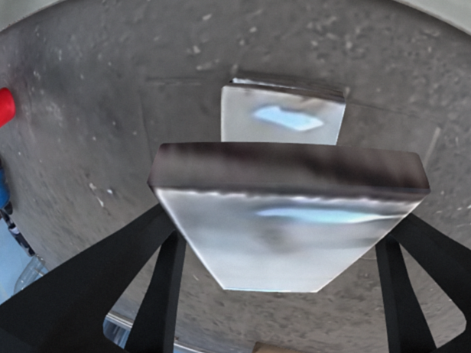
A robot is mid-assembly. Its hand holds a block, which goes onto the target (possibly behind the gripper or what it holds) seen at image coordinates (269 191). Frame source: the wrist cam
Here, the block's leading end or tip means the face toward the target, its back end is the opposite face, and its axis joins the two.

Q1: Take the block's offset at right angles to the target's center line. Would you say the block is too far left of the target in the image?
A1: No
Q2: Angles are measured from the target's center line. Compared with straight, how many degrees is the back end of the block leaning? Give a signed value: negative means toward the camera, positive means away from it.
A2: +16.7°
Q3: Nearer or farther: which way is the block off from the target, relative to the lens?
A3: Nearer
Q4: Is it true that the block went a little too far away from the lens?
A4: No
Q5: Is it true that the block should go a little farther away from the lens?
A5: Yes
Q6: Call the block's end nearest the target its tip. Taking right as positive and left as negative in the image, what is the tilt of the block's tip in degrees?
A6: -13.8°
